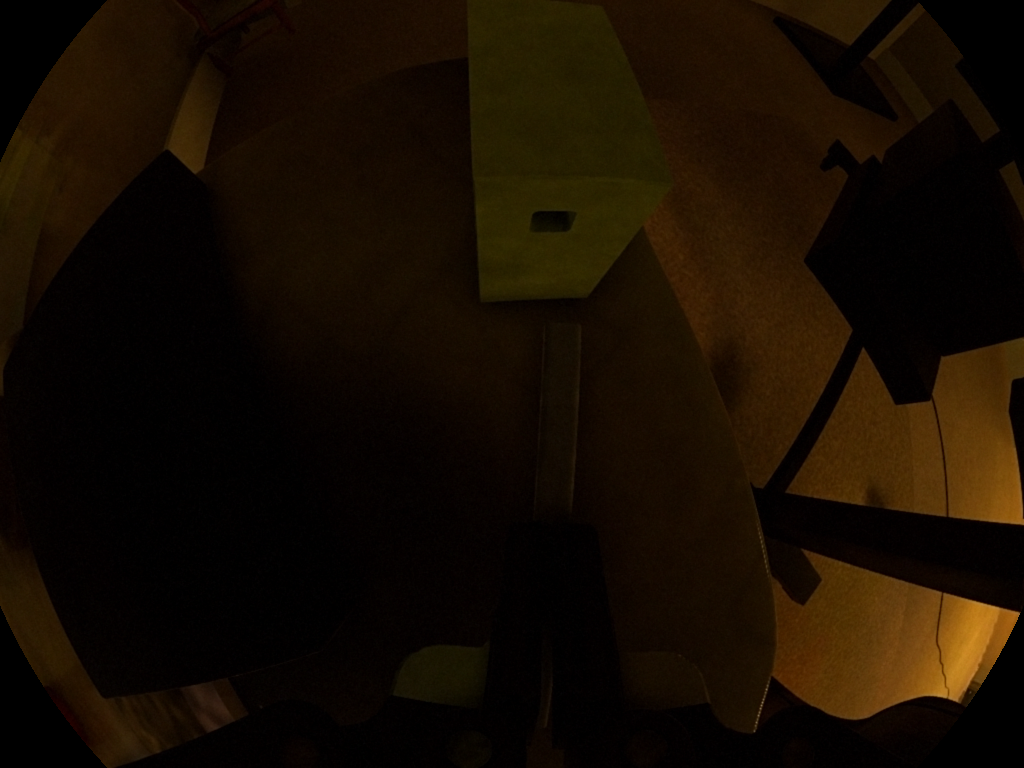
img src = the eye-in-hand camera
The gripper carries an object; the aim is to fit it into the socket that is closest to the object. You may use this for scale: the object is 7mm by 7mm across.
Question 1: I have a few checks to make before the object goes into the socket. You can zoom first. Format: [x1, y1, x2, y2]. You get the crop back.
[370, 120, 710, 460]
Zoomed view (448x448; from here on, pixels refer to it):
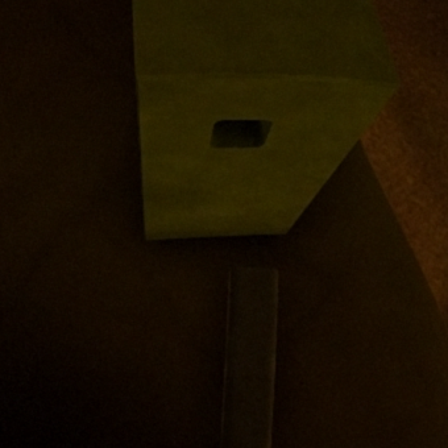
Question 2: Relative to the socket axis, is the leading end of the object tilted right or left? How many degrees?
right, 8 deg
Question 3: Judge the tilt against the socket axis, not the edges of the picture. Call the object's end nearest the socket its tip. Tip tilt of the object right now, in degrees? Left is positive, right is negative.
-8°
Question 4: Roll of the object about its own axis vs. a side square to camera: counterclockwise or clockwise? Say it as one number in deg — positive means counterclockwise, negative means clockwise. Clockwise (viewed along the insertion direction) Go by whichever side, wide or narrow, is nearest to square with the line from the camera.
-6
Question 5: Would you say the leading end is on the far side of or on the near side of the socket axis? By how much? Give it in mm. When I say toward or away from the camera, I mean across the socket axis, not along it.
far side, 14.1 mm
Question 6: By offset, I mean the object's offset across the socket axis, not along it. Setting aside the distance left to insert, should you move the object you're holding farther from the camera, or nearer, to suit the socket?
Nearer
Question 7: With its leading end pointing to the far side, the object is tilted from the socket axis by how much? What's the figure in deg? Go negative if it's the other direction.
0
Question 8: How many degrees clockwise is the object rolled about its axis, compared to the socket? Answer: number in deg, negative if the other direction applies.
-5
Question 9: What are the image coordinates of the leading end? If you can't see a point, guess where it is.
[253, 273]
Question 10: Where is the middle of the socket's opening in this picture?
[240, 134]
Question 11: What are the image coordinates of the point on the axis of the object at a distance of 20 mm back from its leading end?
[247, 406]
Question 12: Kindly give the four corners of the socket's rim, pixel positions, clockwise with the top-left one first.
[214, 120], [274, 120], [262, 147], [208, 148]
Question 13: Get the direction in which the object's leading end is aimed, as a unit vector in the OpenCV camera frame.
[0.06, -1.00, 0.08]
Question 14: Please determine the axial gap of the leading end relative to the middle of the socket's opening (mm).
15.9 mm
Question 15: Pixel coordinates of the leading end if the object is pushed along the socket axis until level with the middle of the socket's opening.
[241, 177]
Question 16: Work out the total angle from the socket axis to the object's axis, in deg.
8 deg
